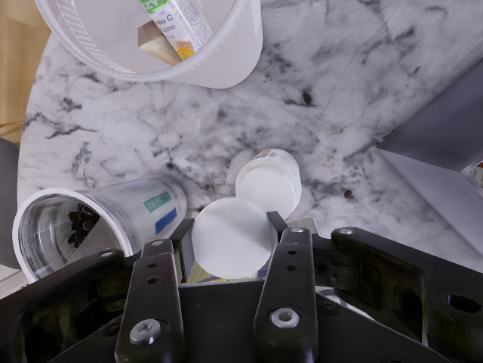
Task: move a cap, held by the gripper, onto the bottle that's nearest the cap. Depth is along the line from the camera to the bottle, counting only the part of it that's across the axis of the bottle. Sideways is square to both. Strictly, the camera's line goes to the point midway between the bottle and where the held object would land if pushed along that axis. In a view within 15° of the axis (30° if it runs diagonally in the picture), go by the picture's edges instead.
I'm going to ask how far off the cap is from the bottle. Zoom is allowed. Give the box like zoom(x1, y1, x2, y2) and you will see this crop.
zoom(160, 150, 330, 320)
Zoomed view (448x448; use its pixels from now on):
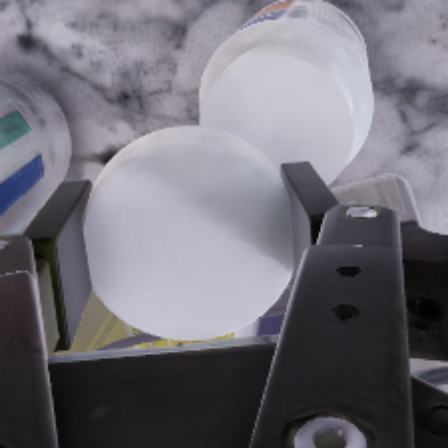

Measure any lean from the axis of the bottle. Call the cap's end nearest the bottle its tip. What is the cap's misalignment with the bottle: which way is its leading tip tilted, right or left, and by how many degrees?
Left, 12 degrees

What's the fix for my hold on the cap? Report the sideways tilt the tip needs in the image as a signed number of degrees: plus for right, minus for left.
12°

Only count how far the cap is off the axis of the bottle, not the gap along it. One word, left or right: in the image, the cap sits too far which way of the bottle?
left

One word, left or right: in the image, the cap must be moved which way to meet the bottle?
right

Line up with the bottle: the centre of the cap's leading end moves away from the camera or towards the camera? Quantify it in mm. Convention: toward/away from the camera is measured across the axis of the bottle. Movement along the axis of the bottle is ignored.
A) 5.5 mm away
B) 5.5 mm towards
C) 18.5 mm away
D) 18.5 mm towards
D

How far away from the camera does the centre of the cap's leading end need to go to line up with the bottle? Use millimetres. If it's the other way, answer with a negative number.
-18.5

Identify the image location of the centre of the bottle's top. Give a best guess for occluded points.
(274, 131)

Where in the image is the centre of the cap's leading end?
(190, 222)

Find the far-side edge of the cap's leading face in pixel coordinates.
(154, 307)

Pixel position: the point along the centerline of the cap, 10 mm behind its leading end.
(189, 245)

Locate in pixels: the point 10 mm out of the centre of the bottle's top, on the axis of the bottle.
(270, 143)

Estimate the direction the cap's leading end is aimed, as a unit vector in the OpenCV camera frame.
[-0.02, -0.25, 0.97]

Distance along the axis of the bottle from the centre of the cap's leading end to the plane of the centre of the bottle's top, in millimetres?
29.4 mm

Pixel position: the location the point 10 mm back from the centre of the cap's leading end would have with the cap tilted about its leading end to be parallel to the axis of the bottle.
(178, 243)

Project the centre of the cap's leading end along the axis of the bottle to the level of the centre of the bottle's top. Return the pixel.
(215, 174)
